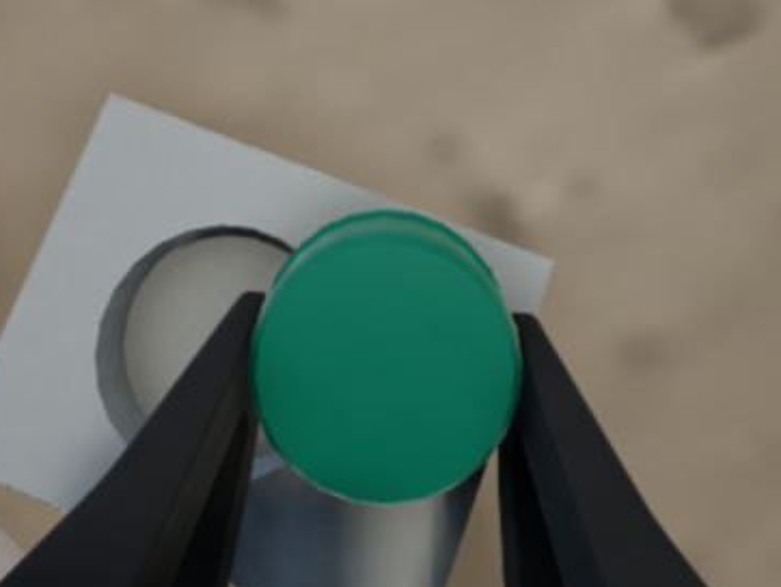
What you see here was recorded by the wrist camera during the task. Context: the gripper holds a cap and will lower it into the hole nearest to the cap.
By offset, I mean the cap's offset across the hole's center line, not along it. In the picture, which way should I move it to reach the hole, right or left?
left
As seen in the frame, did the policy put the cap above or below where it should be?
Above
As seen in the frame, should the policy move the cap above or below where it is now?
Below
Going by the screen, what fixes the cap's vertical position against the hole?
Bring it lower
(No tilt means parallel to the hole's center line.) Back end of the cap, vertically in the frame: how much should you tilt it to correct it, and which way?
7°, up
